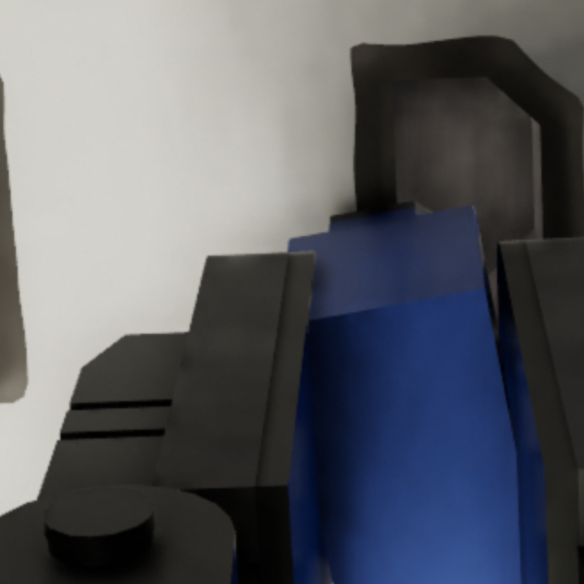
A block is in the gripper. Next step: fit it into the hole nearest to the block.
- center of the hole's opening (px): (469, 210)
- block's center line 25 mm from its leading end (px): (414, 464)
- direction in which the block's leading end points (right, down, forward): [-0.01, -0.22, 0.98]
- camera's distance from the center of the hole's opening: 16.9 cm
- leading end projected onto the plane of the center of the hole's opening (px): (409, 314)
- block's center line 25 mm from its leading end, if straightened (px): (416, 471)
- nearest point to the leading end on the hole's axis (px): (469, 213)
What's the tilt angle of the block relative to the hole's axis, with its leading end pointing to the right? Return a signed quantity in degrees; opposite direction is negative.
0
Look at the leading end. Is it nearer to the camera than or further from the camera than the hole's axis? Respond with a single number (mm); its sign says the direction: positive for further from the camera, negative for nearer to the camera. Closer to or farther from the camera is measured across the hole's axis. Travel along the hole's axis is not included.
7
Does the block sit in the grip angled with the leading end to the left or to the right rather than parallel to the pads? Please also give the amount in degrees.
0°
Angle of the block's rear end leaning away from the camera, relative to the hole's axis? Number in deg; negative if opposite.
-1
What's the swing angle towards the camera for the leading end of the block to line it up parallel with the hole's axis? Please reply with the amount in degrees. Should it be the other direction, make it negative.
1
